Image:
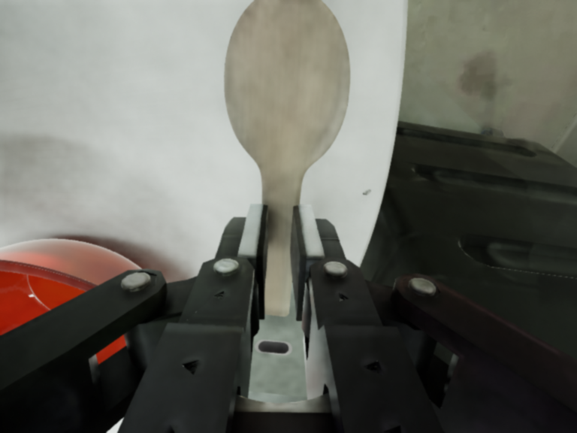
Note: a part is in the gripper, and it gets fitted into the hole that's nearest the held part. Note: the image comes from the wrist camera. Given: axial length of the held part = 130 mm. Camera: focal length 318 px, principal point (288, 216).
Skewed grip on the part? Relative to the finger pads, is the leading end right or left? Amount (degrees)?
0°

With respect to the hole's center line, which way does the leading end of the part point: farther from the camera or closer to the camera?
Farther

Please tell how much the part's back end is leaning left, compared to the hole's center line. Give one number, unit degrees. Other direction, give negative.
-1

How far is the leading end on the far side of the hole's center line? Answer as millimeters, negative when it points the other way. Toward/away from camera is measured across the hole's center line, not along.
10

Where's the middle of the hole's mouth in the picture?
(273, 347)

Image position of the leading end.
(274, 312)

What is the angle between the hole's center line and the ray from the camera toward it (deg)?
33°

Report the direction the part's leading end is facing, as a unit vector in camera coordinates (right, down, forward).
[-0.06, 0.75, 0.66]

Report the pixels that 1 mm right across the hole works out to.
2.0

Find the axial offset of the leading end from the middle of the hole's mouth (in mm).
14 mm

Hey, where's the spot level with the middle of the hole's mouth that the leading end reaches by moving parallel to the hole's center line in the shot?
(274, 330)
